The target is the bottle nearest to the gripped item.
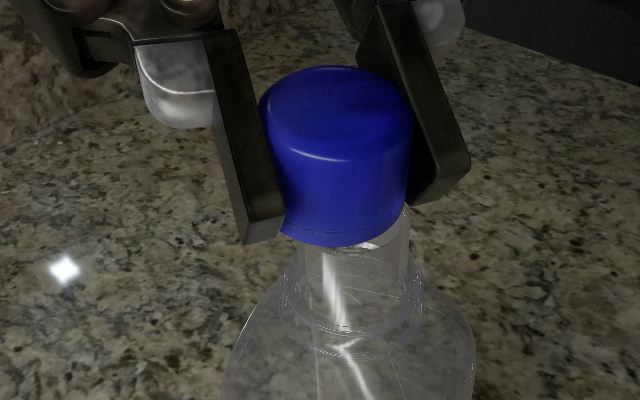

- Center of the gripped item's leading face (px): [331, 192]
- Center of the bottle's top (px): [352, 217]
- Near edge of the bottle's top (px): [353, 258]
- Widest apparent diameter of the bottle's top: 114 px
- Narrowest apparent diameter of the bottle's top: 74 px
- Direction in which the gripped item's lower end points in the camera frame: [-0.02, 0.71, 0.71]
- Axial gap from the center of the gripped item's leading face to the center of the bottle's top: 8 mm
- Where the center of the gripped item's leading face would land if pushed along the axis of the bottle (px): [331, 222]
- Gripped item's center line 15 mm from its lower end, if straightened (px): [330, 133]
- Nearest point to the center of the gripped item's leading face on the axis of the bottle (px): [353, 188]
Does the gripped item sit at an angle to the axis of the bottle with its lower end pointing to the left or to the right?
Left
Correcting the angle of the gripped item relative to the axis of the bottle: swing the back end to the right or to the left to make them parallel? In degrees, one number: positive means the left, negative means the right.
+2
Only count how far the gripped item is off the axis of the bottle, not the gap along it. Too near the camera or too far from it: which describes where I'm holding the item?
Too near the camera.
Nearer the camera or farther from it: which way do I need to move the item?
Farther from it.
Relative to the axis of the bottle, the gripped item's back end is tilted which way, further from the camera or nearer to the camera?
Nearer
